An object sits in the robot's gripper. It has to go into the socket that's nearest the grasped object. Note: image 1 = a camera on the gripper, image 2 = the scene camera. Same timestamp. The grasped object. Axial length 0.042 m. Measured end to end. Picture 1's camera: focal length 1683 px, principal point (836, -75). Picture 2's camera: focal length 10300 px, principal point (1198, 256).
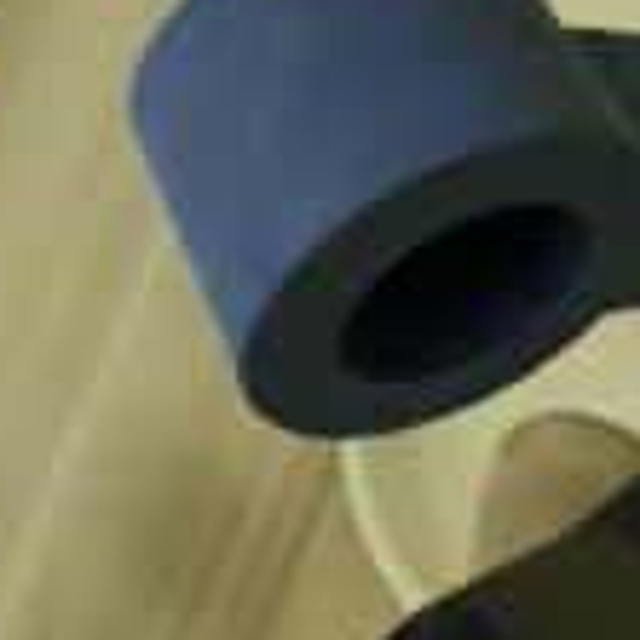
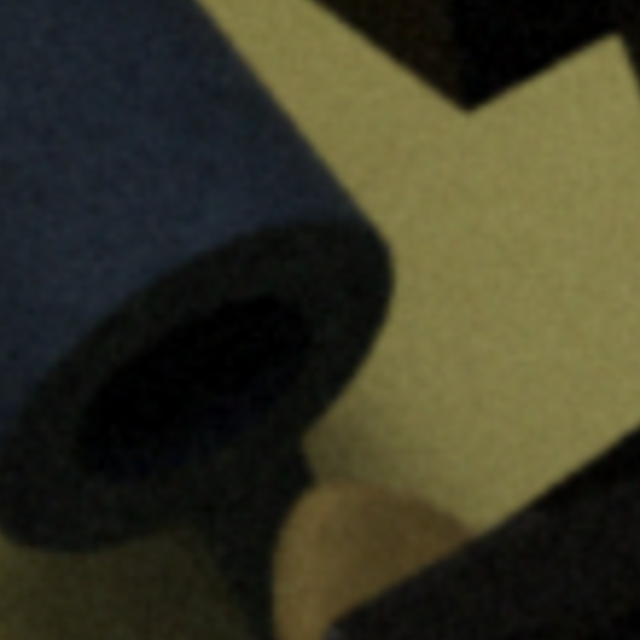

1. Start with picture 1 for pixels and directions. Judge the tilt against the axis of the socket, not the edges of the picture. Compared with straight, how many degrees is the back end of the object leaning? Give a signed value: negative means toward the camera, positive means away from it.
+4°
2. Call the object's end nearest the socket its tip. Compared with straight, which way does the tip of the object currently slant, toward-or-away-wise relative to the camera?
Toward the camera
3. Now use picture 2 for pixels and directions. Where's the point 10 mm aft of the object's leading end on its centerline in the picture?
(375, 581)
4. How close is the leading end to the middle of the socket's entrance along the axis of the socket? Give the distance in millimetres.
16.6 mm
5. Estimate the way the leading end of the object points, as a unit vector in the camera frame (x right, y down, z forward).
[-0.52, -0.76, 0.40]
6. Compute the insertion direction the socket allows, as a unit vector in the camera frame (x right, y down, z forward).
[-0.58, -0.70, 0.41]
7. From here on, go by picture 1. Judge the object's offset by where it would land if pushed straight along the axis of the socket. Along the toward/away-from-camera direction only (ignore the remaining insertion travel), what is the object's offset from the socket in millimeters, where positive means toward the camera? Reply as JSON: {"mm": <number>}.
{"mm": 4.5}
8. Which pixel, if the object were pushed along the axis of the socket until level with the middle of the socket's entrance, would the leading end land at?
(445, 275)
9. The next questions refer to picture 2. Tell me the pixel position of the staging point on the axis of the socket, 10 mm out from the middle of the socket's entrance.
(257, 471)
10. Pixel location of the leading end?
(317, 490)
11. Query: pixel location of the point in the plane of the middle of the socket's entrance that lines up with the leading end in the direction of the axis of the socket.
(212, 352)
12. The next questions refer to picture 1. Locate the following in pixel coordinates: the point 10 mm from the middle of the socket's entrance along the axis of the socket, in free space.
(513, 378)
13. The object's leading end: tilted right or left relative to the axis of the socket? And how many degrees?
2° right
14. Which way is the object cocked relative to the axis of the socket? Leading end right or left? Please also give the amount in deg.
2° right
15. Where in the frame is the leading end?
(525, 423)
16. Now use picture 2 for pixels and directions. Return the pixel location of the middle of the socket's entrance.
(194, 388)
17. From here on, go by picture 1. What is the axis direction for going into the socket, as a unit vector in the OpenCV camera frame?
[-0.53, -0.63, 0.56]
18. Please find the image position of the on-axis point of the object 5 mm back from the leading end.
(550, 473)
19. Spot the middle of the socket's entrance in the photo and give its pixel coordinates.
(466, 293)
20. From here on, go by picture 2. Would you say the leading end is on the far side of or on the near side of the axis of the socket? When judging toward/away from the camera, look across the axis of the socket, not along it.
near side
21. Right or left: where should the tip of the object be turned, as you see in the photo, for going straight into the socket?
left
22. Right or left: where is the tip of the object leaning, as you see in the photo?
right
